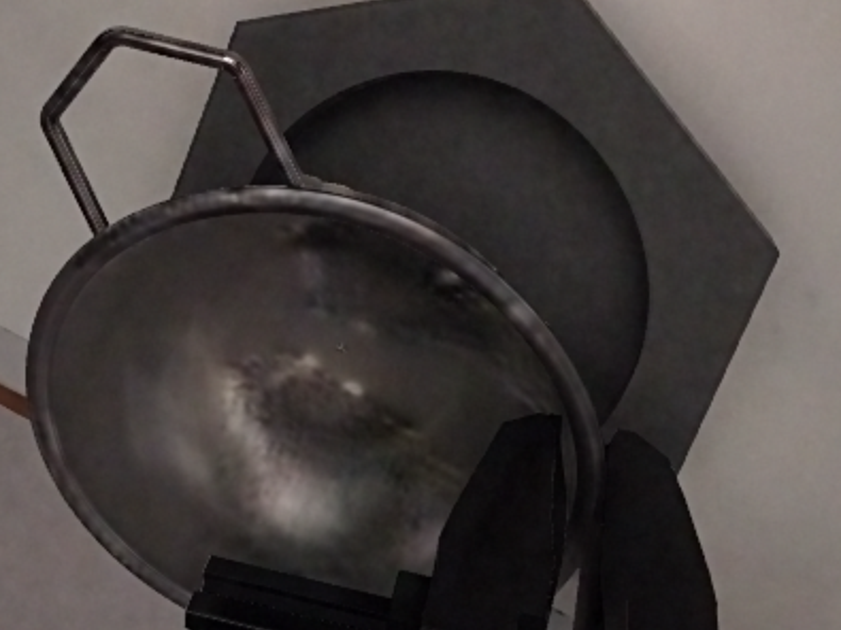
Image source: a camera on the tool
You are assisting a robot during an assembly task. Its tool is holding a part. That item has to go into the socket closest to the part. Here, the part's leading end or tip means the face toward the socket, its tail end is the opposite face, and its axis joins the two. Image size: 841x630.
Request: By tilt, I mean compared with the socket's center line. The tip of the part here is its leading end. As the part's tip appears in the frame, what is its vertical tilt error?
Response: Tip tilted up

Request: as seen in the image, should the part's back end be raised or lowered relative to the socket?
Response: it should be raised.

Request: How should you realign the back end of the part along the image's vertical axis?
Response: Tilt it up

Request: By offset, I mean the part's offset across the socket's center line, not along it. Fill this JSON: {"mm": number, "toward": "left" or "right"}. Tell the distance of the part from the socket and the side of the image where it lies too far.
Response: {"mm": 11.5, "toward": "left"}

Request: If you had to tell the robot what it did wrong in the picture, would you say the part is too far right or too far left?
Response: I'd say it's too far left.

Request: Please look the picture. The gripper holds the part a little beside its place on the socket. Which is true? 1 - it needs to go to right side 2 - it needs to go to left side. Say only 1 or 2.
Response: 1

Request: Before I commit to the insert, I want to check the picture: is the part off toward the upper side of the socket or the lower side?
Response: It's off toward the lower side in the picture.

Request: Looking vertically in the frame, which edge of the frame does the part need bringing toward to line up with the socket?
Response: The top edge

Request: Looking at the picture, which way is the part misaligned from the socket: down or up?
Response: Down

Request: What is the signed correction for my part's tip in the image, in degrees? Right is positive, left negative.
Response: 2°

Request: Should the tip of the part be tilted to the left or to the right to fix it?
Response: The tip should be tilted to the right.

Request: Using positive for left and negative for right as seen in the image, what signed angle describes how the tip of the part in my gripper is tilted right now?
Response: 2°
